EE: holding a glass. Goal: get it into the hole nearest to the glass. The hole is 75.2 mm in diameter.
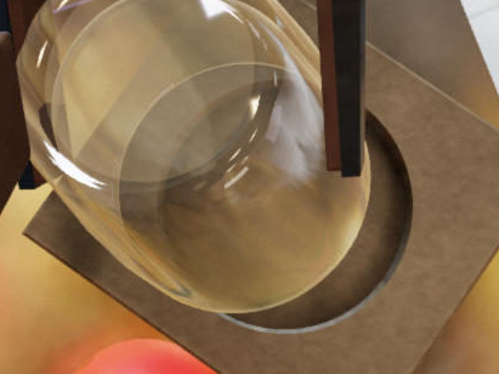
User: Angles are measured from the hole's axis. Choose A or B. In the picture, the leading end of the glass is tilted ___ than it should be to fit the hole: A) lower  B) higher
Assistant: A

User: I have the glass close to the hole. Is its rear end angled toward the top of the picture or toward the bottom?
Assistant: Top

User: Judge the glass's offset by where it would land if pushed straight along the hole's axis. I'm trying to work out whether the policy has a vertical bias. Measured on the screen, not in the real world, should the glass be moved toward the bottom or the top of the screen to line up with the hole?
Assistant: Bottom

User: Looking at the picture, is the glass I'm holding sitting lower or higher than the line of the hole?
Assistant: higher

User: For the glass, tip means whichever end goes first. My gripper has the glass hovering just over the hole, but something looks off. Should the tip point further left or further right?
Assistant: Further left.

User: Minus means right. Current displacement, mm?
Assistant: 13.4 mm

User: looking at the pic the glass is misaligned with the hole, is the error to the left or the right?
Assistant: to the left

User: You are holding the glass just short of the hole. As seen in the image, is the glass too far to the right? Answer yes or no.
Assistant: No
